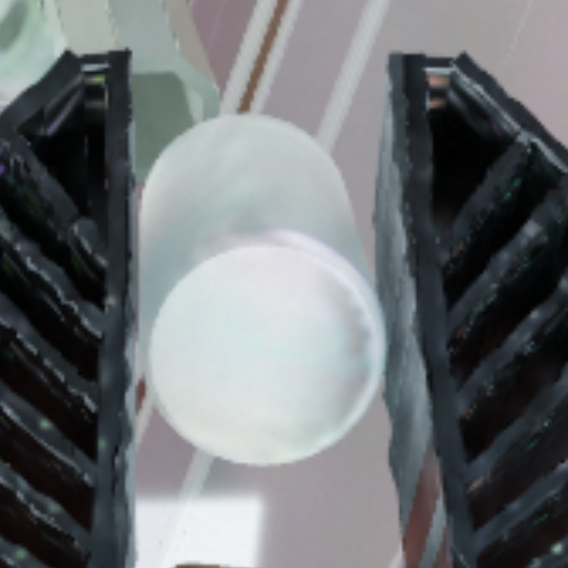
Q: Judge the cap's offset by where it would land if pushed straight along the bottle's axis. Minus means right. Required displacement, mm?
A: 5 mm
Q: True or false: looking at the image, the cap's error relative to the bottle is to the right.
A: True
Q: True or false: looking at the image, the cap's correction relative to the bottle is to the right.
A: False
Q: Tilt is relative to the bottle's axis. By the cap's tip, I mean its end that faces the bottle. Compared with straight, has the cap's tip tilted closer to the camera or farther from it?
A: Farther from the camera.
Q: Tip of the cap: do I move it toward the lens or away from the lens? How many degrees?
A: Toward the lens, 16°
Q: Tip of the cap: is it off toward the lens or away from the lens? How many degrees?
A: Away from the lens, 16°
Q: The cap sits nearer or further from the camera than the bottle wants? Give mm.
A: Further, 6 mm.
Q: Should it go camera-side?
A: Yes.
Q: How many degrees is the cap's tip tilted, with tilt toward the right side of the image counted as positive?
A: 4°
